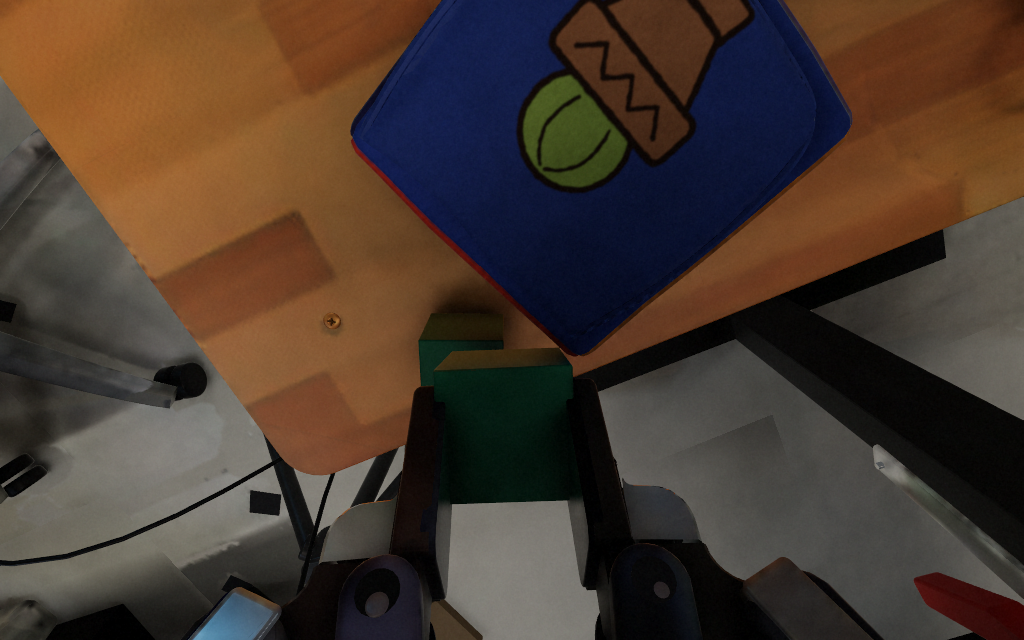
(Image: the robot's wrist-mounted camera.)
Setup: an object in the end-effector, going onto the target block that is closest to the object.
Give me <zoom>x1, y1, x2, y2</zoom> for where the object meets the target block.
<zoom>290, 210, 680, 600</zoom>
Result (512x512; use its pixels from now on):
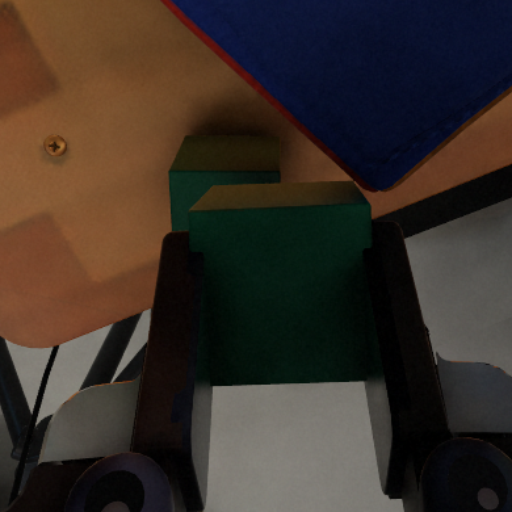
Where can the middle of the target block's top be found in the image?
(225, 221)
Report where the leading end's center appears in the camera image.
(285, 252)
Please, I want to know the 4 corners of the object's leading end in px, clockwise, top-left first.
(211, 185), (354, 180), (358, 319), (218, 324)
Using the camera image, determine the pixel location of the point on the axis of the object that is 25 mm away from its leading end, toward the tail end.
(283, 288)
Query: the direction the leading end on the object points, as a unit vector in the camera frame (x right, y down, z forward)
[0.00, -0.07, 1.00]
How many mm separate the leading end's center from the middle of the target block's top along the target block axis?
36.3 mm
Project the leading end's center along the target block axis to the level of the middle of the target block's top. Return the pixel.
(285, 183)
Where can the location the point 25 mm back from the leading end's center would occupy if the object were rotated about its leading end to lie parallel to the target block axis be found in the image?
(286, 326)
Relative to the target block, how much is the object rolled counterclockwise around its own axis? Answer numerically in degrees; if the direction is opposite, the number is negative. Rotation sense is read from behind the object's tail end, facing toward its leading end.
3
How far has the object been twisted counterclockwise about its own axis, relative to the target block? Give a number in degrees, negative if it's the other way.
3
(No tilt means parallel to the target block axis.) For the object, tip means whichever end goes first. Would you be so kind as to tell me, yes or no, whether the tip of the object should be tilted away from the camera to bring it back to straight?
No
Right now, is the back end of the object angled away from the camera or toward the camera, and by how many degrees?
Toward the camera, 15 degrees
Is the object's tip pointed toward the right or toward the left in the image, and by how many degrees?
Toward the right, 3°
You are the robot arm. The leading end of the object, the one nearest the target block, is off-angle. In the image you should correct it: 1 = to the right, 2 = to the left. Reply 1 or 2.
2
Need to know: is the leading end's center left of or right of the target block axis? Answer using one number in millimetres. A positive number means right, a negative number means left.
14.7
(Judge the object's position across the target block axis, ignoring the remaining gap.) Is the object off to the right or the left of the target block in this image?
The right
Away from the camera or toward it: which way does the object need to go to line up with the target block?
away
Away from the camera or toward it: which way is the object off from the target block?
toward
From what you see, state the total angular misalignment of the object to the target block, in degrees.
16°
